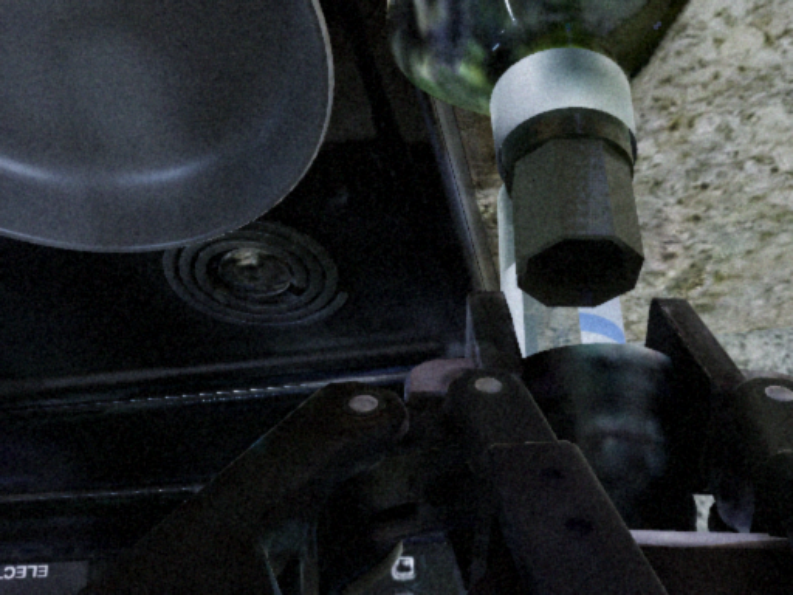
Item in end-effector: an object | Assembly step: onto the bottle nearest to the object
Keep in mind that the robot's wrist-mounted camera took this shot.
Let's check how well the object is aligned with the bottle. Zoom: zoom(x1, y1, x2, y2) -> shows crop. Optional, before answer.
zoom(450, 150, 790, 490)
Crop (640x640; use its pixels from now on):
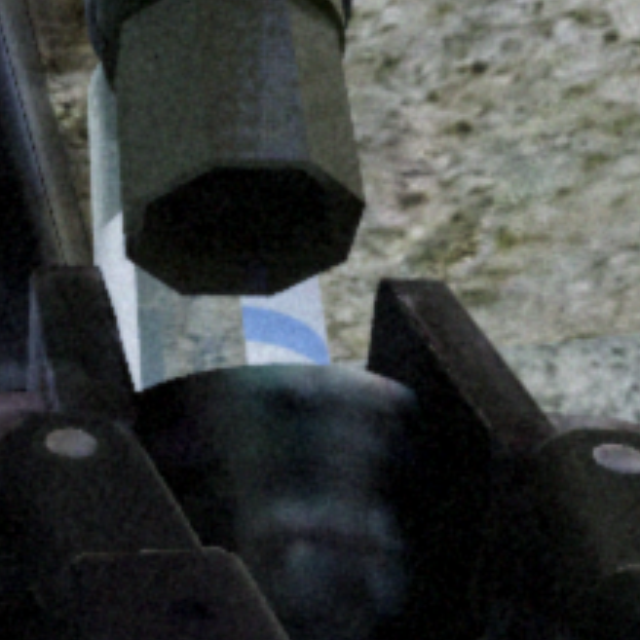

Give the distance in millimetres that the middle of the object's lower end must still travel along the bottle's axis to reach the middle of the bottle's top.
24 mm

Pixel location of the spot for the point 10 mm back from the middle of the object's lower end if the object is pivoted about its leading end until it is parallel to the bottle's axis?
(271, 521)

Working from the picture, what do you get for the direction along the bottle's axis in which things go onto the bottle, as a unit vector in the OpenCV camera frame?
[0.04, -0.81, 0.58]

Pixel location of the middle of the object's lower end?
(261, 428)

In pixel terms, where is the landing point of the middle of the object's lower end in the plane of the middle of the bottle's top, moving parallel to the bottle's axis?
(240, 232)

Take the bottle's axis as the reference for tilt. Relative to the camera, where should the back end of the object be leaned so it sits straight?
Toward the camera

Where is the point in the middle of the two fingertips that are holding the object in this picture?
(231, 352)

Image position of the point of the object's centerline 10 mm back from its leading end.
(270, 527)

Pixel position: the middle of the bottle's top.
(241, 231)
